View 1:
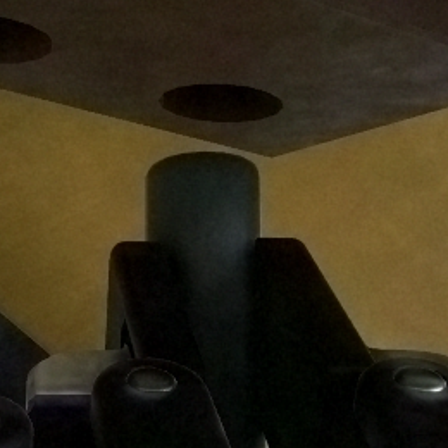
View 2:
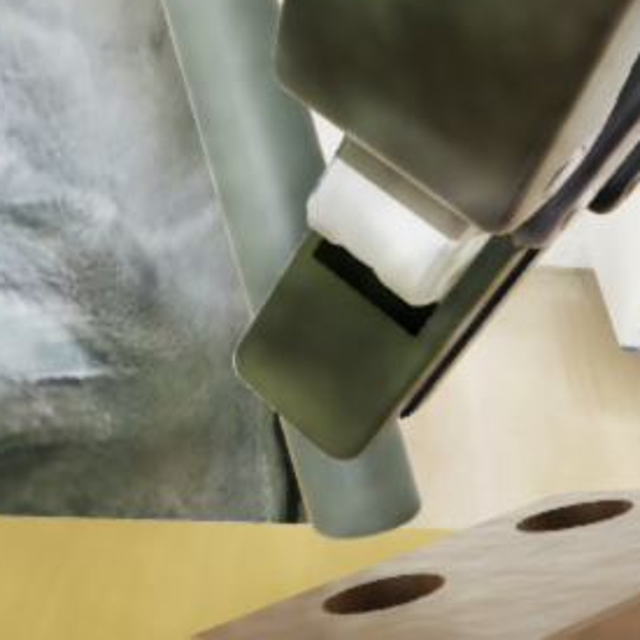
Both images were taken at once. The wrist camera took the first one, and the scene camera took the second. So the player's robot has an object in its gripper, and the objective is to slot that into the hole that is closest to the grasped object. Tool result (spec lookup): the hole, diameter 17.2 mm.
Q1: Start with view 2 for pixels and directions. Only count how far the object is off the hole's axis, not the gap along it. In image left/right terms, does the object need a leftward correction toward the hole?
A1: Yes
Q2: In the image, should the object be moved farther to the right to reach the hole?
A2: No
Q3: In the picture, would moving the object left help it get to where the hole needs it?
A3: Yes
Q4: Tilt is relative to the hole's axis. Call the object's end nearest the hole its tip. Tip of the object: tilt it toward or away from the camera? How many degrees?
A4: Toward, 5°
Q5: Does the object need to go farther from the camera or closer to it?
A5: Closer to the camera, by 2 mm.
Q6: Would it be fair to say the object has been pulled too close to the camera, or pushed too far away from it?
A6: pushed
